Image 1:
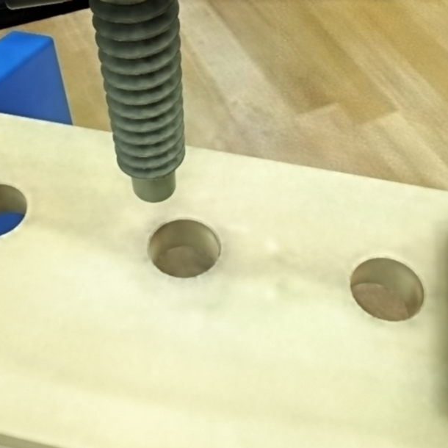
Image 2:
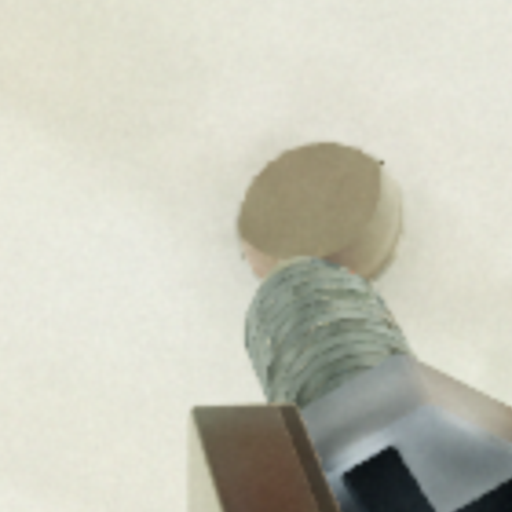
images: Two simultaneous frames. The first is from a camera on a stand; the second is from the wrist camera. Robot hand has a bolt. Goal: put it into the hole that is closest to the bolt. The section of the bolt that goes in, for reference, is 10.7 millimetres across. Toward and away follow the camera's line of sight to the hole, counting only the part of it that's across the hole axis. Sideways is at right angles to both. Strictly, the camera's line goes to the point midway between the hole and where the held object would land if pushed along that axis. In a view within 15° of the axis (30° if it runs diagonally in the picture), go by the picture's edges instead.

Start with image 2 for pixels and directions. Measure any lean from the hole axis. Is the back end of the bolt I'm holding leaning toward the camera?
Yes.

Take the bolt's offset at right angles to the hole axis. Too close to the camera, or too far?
Too close.

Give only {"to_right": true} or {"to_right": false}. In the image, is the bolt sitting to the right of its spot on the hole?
{"to_right": false}

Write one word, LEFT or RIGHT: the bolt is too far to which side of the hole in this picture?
LEFT
